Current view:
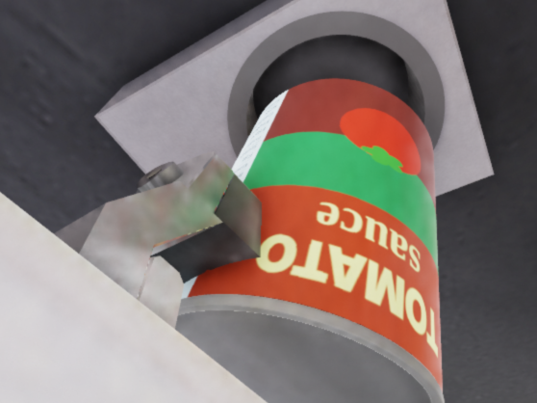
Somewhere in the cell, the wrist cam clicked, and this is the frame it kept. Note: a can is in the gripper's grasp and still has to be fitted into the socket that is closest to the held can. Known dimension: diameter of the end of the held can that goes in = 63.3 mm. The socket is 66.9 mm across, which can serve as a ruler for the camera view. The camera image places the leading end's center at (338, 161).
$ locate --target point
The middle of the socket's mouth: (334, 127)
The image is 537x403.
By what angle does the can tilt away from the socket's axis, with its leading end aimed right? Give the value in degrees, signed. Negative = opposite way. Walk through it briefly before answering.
Leading end at (338, 161)
50 mm back along its center line: (311, 277)
If it were straight, that would be at (354, 265)
The difference has a component of 45.6 px left
At about 3.87 px/mm, that's 45.6 / 3.87 = 11.8 mm
Its tail end leans asin(11.8 / 50) = 14° that way, so its leading end points right
So: 14
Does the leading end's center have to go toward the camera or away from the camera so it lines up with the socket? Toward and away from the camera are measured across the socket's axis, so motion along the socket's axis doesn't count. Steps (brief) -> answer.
Leading end at (338, 161), socket at (334, 127)
Gap along the axis ≈ 16.6 mm
Pushed straight in, it lands at (335, 139)
Its miss has a component of 12.0 px away from the camera
Scale that way ≈ 2.34 px/mm
Offset = 12.0 / 2.34 = 5.1 mm
So: toward
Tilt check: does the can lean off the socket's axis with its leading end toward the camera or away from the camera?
toward
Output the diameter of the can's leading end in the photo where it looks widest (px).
182
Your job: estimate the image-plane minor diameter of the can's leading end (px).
145
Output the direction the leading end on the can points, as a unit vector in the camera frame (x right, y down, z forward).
[0.23, -0.67, 0.70]
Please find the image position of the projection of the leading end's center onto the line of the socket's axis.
(338, 149)
